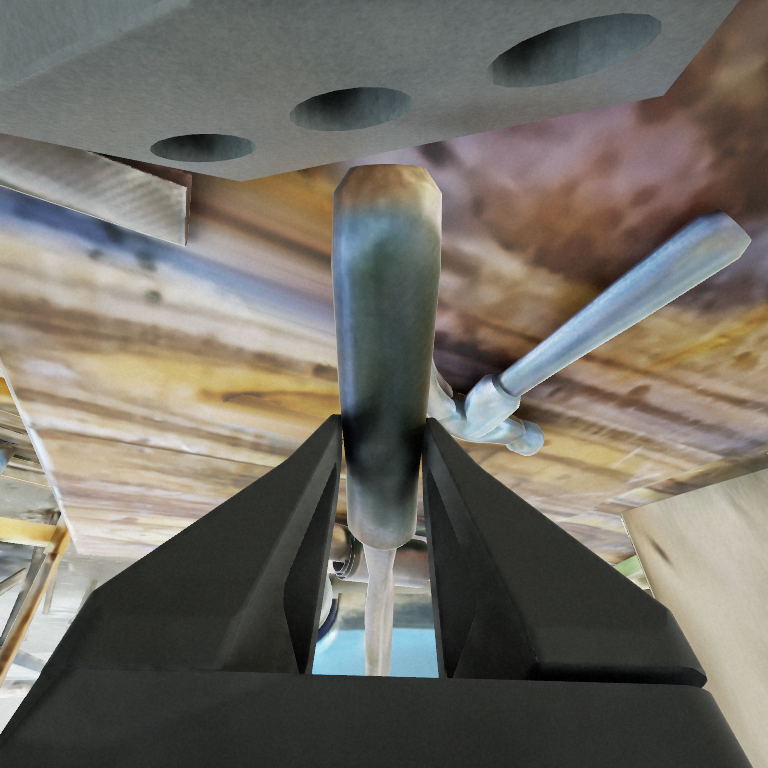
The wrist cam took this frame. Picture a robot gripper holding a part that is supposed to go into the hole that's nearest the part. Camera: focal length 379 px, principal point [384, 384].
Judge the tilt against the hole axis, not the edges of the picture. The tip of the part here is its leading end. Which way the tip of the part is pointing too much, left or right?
It points too much to the right.

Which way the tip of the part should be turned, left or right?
It should be turned to the left.

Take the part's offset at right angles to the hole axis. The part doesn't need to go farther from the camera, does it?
No, it doesn't.

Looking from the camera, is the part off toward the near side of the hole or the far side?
Far side

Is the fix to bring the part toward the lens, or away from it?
Toward the lens, 2.2 mm.

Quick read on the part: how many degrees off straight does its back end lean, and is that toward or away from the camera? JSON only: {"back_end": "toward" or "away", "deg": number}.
{"back_end": "away", "deg": 3}

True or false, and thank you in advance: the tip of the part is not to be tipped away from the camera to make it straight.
False

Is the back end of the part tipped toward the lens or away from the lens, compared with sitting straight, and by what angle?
Away from the lens, 3°

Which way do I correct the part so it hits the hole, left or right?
left
